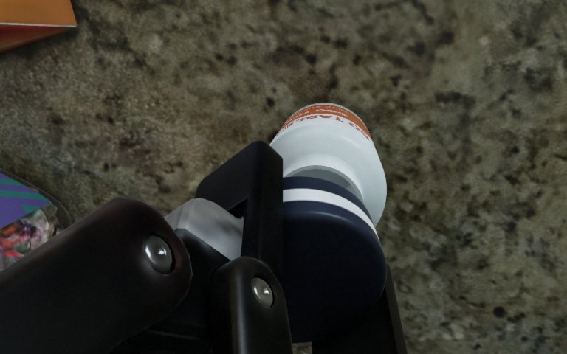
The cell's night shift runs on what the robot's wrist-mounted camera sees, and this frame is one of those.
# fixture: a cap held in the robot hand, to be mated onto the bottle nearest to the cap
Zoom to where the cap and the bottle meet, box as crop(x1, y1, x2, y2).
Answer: crop(160, 54, 460, 354)
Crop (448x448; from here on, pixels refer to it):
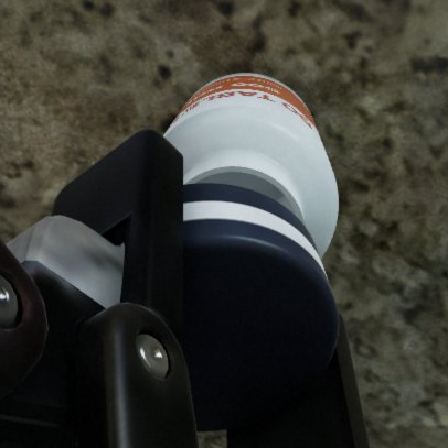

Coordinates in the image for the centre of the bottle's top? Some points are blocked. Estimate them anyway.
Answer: [233, 235]

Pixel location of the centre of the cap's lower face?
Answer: [199, 283]

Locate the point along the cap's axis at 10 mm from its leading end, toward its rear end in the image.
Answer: [204, 326]

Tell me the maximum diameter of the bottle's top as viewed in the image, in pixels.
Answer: 143 px

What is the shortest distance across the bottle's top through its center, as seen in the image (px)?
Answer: 133 px

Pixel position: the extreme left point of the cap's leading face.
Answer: [76, 279]

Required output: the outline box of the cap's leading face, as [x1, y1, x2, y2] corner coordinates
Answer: [76, 181, 319, 369]

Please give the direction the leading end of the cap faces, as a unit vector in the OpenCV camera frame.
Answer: [-0.07, -0.53, 0.84]

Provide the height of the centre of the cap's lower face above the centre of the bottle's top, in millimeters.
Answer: 41.9 mm

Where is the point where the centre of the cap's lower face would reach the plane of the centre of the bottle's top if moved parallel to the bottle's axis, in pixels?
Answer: [215, 209]

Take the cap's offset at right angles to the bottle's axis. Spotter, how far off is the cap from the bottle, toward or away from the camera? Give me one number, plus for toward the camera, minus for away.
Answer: +5.2 mm

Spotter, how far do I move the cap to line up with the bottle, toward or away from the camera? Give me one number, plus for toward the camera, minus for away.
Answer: -5.2 mm

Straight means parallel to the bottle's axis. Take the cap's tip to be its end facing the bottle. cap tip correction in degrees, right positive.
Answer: 12

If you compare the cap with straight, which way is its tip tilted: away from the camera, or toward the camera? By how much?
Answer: Toward the camera, 16 degrees

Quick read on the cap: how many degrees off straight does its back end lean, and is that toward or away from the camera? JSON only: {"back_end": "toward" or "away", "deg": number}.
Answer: {"back_end": "away", "deg": 16}

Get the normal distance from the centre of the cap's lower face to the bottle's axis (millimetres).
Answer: 7.1 mm
